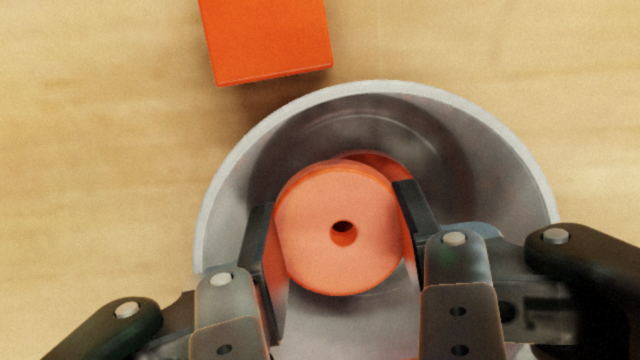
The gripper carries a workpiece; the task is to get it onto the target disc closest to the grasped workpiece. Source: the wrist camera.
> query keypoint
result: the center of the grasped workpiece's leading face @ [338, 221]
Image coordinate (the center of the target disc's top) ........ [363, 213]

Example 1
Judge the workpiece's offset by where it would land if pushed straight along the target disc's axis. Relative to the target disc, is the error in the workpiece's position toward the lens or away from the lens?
Toward the lens
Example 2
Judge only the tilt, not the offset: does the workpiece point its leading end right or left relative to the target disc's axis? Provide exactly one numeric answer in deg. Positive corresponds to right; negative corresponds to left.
1
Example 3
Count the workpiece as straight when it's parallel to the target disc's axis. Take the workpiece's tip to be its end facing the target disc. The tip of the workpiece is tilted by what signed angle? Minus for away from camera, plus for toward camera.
+3°
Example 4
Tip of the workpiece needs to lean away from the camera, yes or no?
Yes
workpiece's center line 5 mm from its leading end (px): [338, 227]
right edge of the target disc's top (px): [423, 201]
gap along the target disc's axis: 14 mm
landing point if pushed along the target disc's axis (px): [336, 207]
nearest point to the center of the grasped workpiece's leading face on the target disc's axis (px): [367, 227]
